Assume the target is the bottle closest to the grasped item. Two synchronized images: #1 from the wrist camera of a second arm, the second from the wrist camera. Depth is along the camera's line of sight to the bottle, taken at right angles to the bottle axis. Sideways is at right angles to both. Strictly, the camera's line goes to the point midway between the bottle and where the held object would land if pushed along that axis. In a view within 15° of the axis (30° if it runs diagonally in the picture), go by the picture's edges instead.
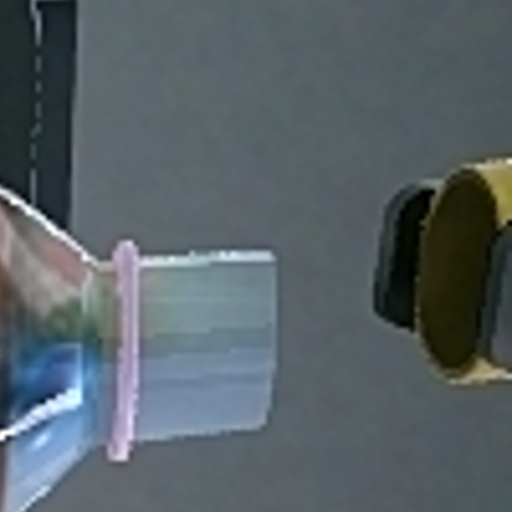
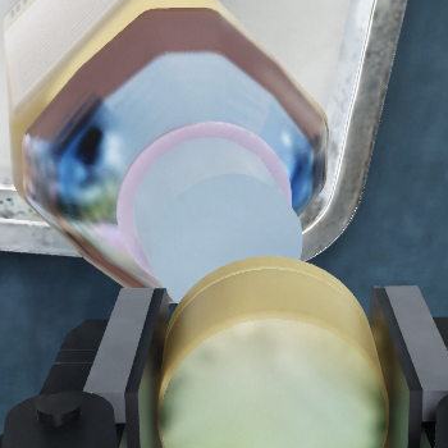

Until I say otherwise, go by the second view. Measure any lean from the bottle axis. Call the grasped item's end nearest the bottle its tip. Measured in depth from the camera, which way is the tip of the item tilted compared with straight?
Away from the camera

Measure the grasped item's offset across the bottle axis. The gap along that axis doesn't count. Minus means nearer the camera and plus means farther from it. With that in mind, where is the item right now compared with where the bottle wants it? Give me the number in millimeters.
+7 mm

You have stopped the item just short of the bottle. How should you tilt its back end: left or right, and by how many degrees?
Right, 10.5°

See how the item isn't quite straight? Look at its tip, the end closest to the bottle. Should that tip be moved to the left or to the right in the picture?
Left

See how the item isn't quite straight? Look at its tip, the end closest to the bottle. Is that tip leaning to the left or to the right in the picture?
Right
